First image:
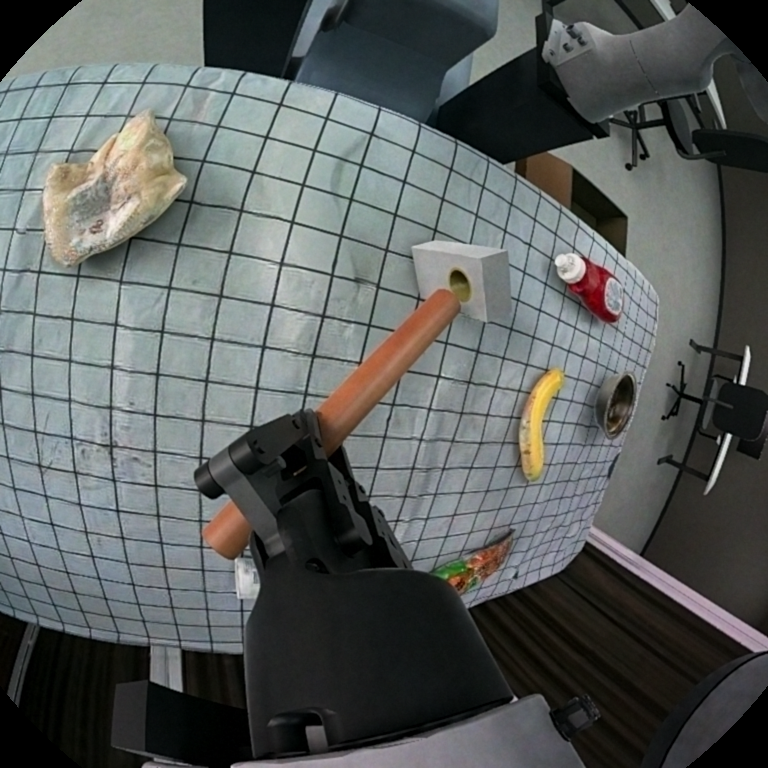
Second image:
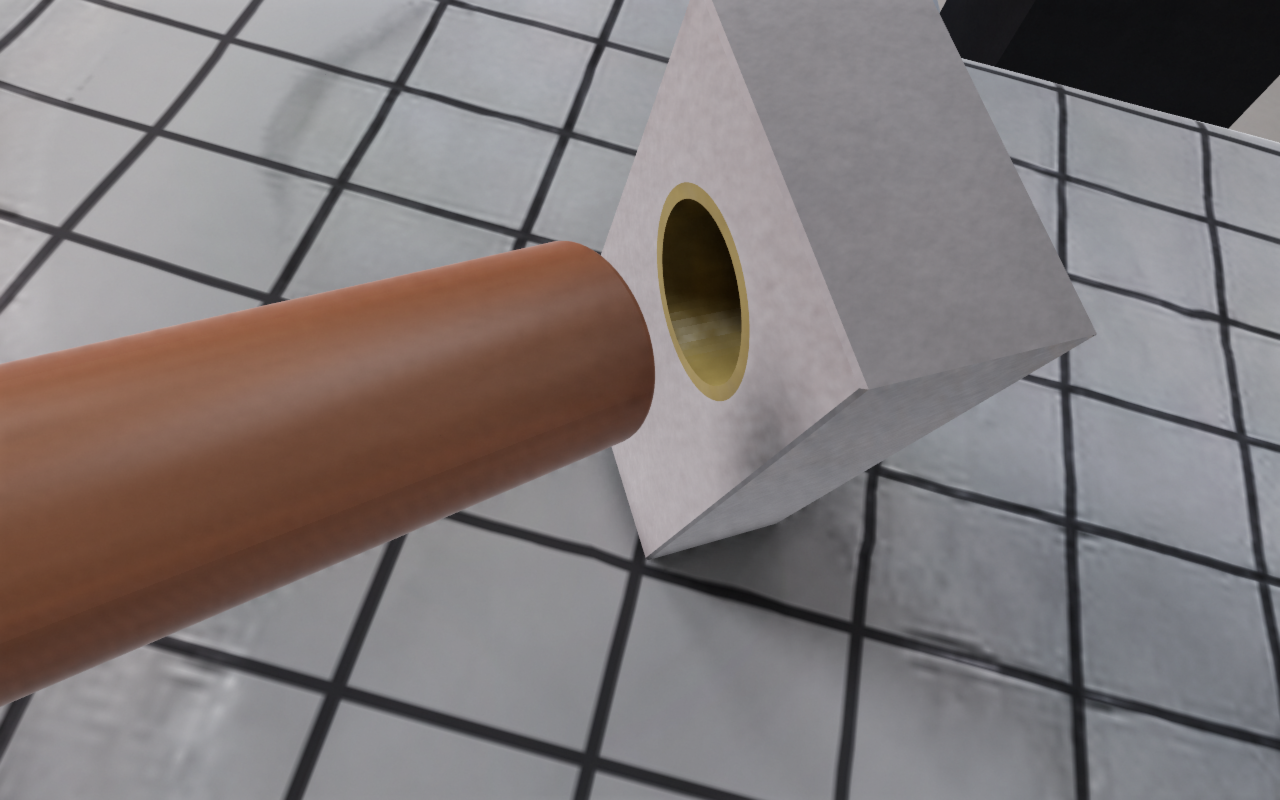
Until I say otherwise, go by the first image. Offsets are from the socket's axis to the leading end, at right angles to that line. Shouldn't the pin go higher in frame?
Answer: Yes
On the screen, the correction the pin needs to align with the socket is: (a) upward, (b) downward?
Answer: (a) upward
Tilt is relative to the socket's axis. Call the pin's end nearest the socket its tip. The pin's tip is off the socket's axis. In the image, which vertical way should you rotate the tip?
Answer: Down
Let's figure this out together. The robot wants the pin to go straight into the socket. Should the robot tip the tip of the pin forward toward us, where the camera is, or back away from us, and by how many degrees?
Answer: Forward toward us, 12 degrees.
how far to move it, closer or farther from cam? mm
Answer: farther, 4 mm
